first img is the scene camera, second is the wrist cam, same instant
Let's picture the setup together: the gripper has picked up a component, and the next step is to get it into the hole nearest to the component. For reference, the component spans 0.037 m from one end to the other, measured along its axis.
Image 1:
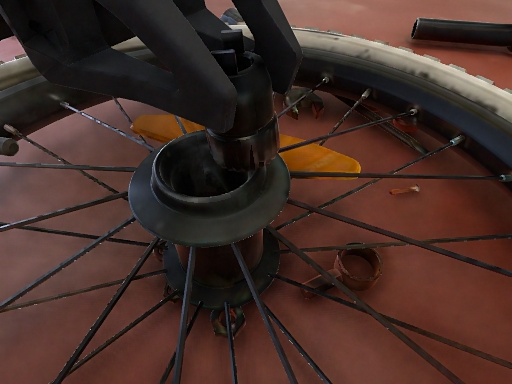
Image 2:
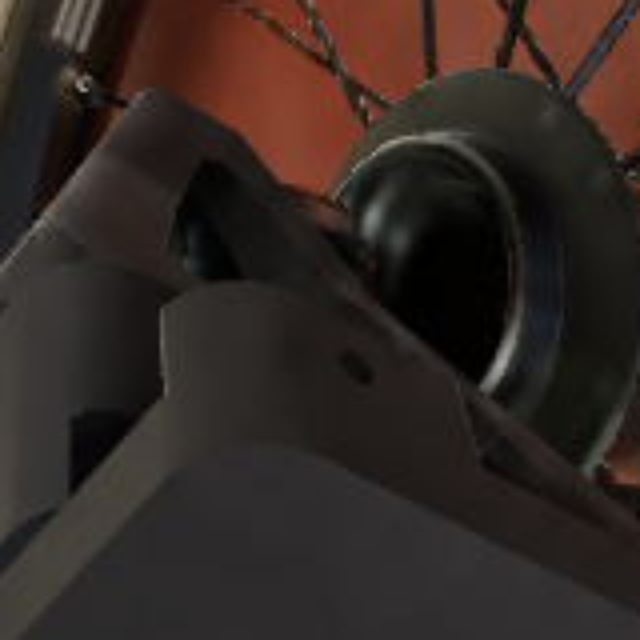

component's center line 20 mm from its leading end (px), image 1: (237, 99)
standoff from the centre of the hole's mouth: 3 mm
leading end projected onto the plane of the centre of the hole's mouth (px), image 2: (329, 287)
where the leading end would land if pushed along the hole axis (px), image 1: (246, 158)
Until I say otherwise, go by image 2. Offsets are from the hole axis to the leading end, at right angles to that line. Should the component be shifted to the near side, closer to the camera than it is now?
Yes
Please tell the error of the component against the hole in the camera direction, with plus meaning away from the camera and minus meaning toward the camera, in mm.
+13 mm
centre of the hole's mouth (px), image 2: (401, 286)
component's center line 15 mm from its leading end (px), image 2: (230, 268)
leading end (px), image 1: (246, 151)
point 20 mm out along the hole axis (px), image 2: (277, 262)
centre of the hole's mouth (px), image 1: (207, 159)
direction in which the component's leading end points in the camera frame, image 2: [0.73, 0.27, 0.63]
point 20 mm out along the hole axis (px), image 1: (200, 109)
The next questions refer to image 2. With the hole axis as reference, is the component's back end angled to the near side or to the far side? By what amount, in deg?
6 deg to the near side
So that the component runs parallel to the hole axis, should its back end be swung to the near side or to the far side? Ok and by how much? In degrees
6 deg to the far side
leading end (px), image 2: (312, 284)
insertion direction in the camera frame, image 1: [0.00, 0.68, 0.73]
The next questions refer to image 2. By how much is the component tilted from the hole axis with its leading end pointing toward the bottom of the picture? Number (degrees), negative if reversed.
0
